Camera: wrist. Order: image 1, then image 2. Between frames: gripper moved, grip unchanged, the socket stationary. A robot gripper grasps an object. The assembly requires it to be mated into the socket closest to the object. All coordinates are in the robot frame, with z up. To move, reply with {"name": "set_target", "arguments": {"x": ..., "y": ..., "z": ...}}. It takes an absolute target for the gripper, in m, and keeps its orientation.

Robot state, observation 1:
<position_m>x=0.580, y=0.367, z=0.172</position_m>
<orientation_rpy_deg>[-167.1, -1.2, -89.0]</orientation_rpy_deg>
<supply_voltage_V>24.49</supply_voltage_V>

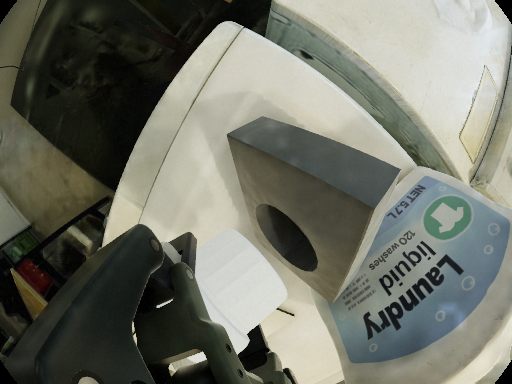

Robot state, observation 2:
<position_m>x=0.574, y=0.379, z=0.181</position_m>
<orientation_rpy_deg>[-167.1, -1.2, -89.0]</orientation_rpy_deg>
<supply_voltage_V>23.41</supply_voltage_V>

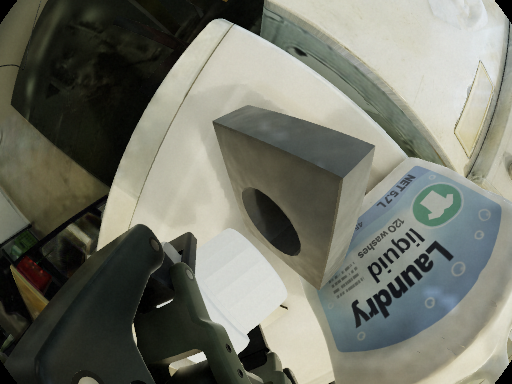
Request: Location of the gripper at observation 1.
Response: x=0.580, y=0.367, z=0.172

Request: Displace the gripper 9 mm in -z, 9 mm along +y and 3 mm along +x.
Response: {"name": "set_target", "arguments": {"x": 0.577, "y": 0.388, "z": 0.172}}

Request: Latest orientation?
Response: [-167.1, -1.2, -89.0]
